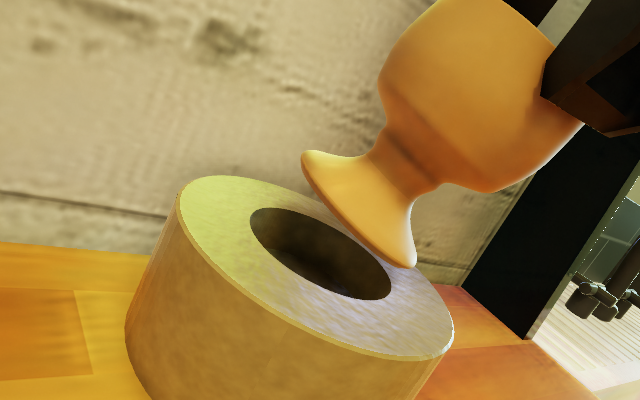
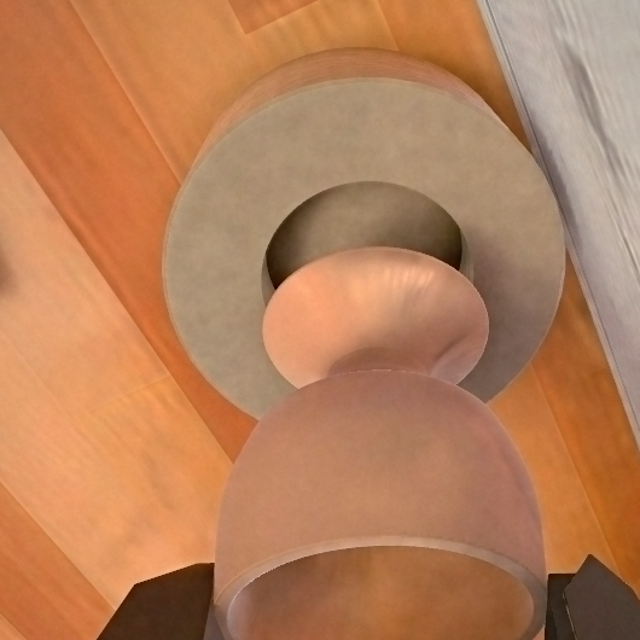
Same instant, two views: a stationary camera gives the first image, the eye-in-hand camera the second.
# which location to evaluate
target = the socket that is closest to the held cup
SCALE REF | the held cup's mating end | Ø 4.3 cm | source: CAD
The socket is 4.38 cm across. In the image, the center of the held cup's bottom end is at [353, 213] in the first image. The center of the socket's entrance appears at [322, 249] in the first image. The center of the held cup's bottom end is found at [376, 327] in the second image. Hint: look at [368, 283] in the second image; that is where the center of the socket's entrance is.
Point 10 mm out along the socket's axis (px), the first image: [338, 219]
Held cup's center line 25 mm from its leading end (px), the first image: [420, 148]
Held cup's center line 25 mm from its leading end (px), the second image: [378, 432]
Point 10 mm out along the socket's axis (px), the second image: [371, 305]
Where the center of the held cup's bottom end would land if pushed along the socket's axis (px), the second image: [372, 296]
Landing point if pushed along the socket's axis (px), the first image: [331, 252]
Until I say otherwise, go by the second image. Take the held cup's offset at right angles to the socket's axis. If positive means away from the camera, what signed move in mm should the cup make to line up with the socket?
-3.3 mm
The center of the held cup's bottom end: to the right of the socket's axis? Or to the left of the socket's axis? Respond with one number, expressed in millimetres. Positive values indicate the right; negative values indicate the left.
0.3
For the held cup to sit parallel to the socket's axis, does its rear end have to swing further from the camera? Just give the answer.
No
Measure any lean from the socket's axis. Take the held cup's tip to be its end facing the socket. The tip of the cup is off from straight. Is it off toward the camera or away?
toward
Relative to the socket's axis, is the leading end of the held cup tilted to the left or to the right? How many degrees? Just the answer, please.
5° right
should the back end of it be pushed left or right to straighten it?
right
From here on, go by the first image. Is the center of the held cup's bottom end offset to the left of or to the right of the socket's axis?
Right
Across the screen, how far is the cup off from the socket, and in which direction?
2.7 mm to the right
